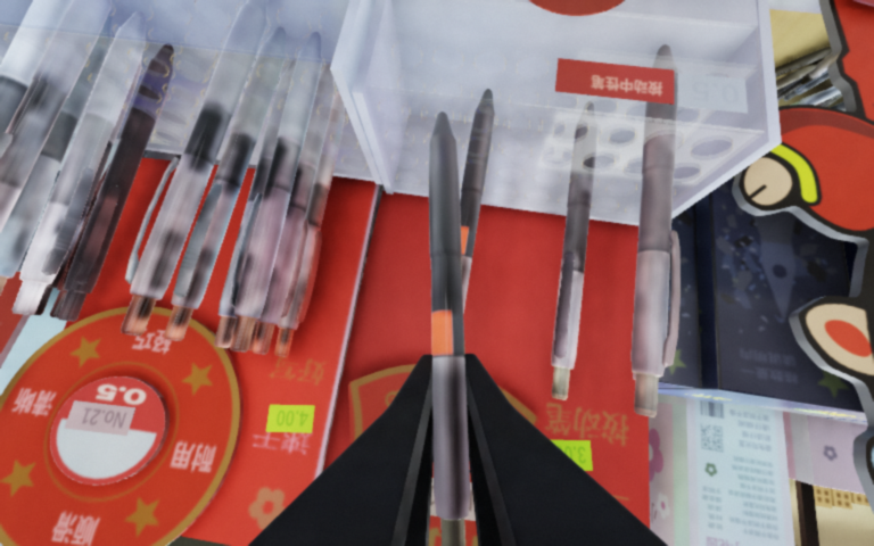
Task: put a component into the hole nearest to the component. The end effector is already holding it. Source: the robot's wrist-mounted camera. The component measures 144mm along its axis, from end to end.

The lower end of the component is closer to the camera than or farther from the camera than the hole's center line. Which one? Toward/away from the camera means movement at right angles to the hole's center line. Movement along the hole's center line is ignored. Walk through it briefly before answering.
Leading end at (442, 113), hole at (436, 117)
Gap along the axis ≈ 2.5 mm
Pushed straight in, it lands at (443, 108)
Its miss has a component of 10.1 px closer to the camera
Scale that way ≈ 1.78 px/mm
Offset = 10.1 / 1.78 = 5.7 mm
Answer: closer
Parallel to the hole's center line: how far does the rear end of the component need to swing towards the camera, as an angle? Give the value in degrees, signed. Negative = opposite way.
-3
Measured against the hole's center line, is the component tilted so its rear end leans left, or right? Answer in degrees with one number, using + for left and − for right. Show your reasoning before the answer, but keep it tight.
Leading end at (442, 113)
50 mm back along its center line: (445, 235)
If it were straight, that would be at (418, 235)
The difference has a component of 25.6 px right
At about 2.96 px/mm, that's 25.6 / 2.96 = 8.6 mm
Its rear end leans asin(8.6 / 50) = 10° that way, so its leading end points left
Answer: -10
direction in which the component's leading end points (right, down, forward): [-0.02, -0.95, 0.31]
